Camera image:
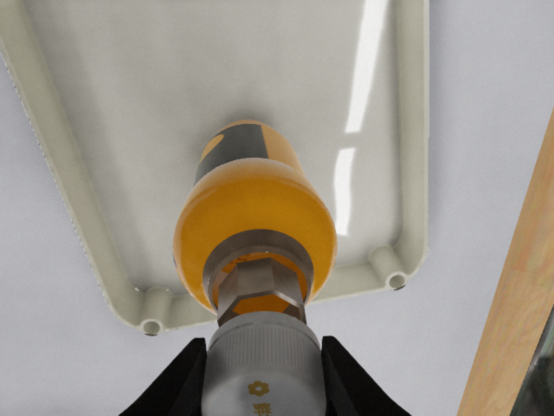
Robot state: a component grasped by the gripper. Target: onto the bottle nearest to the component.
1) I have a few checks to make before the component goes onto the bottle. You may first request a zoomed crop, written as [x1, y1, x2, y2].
[160, 186, 390, 416]
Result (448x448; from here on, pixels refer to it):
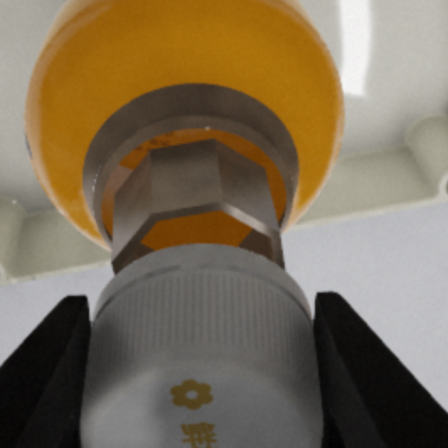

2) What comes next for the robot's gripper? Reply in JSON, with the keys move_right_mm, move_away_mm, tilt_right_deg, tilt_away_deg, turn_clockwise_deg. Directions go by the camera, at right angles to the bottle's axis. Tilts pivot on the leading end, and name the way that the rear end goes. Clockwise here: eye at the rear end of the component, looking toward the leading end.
{"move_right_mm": 0.5, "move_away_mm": -6.2, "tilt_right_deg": 4, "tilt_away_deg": -2, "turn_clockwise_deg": 0}

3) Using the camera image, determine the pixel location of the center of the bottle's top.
[201, 275]

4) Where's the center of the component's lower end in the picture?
[202, 326]

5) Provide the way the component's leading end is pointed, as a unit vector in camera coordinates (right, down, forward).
[-0.02, -0.47, 0.88]

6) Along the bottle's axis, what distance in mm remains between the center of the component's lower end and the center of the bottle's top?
4 mm

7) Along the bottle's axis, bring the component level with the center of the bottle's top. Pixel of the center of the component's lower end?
[200, 308]

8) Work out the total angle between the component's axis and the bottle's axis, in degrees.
5
